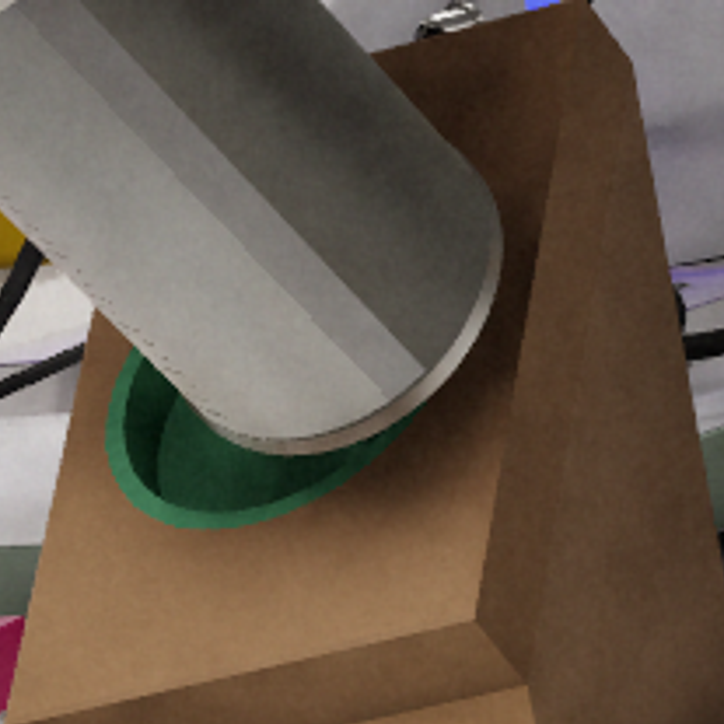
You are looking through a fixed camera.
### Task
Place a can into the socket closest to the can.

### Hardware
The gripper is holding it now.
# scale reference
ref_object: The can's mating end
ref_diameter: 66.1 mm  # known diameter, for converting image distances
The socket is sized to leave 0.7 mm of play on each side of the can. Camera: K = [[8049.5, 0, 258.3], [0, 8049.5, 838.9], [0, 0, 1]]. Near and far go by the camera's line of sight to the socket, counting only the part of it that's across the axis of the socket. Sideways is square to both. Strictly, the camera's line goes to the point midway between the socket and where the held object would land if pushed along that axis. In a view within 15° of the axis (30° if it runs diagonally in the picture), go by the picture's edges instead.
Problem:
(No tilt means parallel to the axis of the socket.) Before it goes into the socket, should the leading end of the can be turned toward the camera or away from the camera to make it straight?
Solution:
toward

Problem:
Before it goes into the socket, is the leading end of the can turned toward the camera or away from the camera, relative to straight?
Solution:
away

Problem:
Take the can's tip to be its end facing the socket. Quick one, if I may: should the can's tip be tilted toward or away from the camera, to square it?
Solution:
Toward

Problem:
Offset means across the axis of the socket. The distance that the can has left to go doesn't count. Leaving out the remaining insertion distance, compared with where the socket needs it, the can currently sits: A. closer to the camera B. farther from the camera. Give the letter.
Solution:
A

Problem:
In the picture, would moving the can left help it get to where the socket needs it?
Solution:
Yes

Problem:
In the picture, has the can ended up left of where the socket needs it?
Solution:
No

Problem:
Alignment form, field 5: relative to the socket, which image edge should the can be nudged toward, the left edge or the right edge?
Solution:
Left edge
